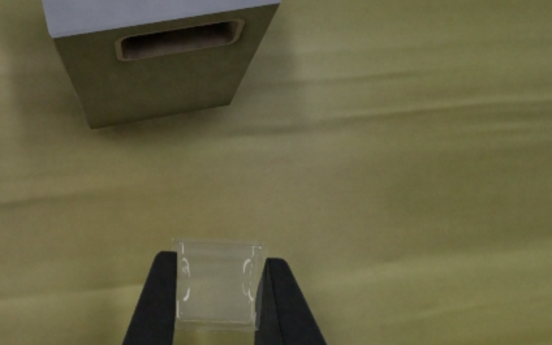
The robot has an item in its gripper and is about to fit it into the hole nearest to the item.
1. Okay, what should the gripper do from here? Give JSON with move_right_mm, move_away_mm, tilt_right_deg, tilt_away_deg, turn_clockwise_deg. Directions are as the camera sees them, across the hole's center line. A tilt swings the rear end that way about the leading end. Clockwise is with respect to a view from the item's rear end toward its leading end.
{"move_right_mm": 0.4, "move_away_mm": -0.8, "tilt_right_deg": 15, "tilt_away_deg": -8, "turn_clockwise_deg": 3}

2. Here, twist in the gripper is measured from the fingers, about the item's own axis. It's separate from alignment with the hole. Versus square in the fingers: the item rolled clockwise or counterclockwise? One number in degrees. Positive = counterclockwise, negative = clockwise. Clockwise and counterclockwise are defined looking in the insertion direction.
0
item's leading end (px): [219, 240]
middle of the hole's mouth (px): [179, 40]
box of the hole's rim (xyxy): [120, 19, 240, 60]
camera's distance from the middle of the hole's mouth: 11.7 cm
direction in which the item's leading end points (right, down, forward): [0.06, -0.99, -0.14]

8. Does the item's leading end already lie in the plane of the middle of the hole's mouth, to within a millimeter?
no
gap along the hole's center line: 35.8 mm
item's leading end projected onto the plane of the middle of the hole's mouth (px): [177, 42]
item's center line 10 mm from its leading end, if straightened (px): [231, 296]
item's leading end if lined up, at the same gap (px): [222, 240]
